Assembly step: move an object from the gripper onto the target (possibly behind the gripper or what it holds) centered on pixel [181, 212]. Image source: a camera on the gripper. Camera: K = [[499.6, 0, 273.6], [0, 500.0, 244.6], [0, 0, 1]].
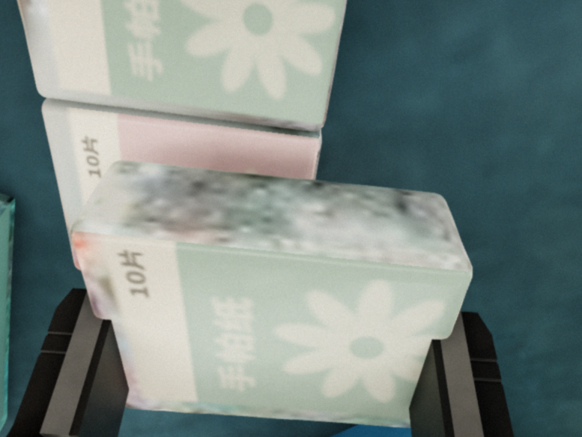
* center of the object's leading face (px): [276, 260]
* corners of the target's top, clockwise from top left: [39, 106], [320, 138], [294, 296], [71, 272]
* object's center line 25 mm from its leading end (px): [269, 339]
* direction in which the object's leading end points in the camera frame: [0.06, -0.62, 0.78]
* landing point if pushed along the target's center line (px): [279, 214]

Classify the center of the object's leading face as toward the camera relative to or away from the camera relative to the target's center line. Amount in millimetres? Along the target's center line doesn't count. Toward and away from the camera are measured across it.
toward, 6.8 mm

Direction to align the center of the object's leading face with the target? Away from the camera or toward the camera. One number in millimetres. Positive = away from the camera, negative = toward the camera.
6.8

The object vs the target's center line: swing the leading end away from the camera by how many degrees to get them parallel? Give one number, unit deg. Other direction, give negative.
1

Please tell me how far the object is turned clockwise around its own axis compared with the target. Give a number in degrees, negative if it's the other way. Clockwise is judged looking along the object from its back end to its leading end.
-4

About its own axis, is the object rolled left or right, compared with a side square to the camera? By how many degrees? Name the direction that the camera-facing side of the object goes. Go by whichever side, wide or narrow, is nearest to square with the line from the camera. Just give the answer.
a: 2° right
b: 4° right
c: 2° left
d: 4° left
c

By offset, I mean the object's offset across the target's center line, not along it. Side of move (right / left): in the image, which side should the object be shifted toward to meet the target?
Left

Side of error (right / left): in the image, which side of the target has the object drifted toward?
Right
